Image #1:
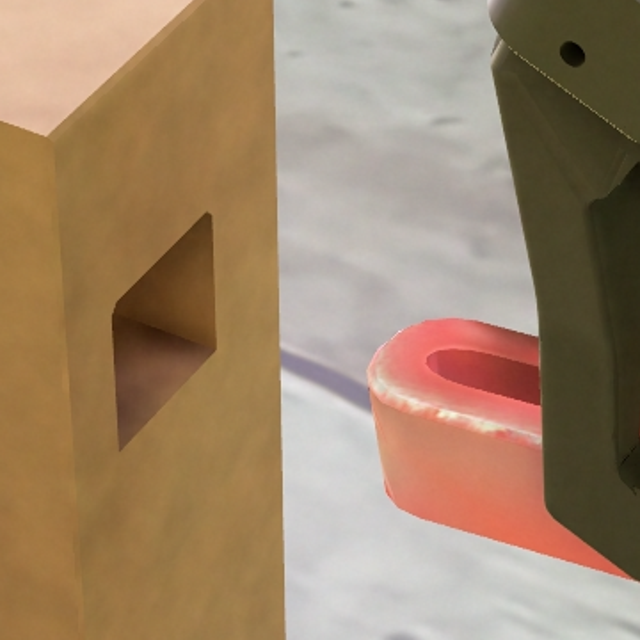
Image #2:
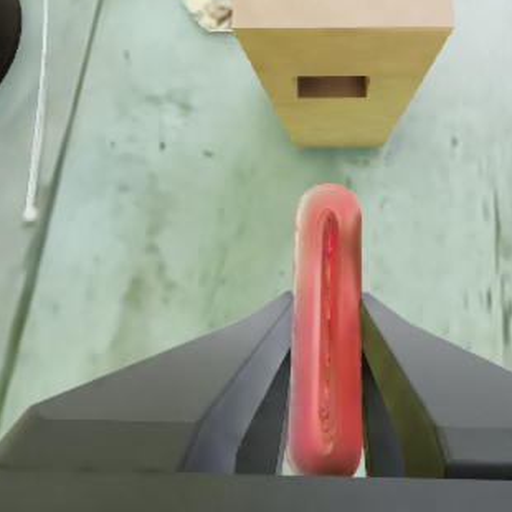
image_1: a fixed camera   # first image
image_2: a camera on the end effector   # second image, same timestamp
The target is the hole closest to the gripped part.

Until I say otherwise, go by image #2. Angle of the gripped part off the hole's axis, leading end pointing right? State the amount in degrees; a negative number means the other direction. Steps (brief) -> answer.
Leading end at [330, 188]
50 mm back along its center line: [326, 397]
If it were straight, that would be at [330, 390]
The difference has a component of 3.8 px left
At about 4.09 px/mm, that's 3.8 / 4.09 = 0.9 mm
Its rear end leans asin(0.9 / 50) = 1° that way, so its leading end points right
Answer: 1

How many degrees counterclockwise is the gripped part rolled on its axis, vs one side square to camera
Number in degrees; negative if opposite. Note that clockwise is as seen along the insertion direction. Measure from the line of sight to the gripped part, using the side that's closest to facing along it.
4

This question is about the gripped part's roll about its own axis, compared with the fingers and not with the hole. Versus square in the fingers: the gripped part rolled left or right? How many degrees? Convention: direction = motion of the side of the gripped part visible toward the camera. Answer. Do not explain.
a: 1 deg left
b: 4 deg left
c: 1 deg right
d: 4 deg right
b

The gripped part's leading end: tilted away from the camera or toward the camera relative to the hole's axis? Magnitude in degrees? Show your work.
If it were straight, the gripped part would be seen about 85° from end-on
It's seen about 79° from end-on
Its rear end leans 85 - 79 = 6° toward the camera, so its leading end points away from the camera
Answer: Away, 6 deg

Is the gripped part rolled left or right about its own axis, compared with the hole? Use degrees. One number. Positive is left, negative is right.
3

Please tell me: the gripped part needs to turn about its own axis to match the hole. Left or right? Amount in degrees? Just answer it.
Right, 3 deg

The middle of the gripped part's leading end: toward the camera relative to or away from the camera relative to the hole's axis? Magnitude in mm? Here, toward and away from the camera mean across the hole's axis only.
Toward, 1.6 mm
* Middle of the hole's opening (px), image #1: [165, 329]
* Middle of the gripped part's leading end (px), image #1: [386, 399]
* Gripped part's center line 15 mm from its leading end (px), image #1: [500, 431]
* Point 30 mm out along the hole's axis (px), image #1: [388, 410]
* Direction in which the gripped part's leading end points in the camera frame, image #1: [-0.86, -0.24, 0.45]
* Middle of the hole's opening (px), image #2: [331, 87]
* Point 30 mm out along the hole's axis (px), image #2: [331, 190]
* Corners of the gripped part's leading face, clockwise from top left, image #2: [309, 182], [347, 182], [349, 194], [316, 194]
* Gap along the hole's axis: 29.7 mm
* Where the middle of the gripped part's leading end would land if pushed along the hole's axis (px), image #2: [330, 86]
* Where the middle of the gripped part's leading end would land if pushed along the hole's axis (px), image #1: [164, 319]

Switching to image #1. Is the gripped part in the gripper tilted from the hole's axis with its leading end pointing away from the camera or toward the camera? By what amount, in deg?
Away, 5 deg
